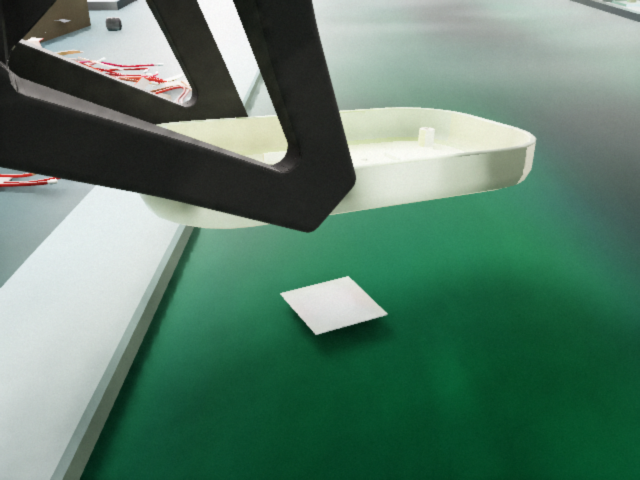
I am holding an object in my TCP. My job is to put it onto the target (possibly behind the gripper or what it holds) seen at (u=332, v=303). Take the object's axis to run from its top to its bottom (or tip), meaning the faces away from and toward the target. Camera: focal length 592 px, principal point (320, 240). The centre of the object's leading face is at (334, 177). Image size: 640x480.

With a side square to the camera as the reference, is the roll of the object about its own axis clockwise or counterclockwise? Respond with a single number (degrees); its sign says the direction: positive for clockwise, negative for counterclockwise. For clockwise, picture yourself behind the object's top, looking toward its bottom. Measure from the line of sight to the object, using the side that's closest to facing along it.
-27
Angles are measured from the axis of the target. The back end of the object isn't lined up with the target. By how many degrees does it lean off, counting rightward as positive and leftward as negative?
+2°
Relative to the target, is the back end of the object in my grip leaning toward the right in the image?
Yes
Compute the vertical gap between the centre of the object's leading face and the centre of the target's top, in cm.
3.88 cm
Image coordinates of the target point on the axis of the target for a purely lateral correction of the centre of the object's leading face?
(332, 175)
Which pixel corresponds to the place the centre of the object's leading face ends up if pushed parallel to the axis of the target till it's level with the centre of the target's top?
(334, 305)
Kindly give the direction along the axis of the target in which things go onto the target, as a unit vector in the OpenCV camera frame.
[0.01, 0.89, 0.46]
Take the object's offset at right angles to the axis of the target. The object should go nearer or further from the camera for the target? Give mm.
Further, 1.4 mm.
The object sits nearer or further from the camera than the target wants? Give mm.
Nearer, 1.4 mm.
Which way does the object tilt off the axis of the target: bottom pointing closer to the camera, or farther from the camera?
closer
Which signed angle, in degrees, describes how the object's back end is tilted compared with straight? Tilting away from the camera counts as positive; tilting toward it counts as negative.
+5°
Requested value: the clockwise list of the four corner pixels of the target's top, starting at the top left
(280, 293), (348, 275), (388, 313), (314, 335)
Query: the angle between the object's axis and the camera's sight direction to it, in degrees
74°
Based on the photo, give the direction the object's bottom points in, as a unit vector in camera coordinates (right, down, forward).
[-0.02, 0.92, 0.38]
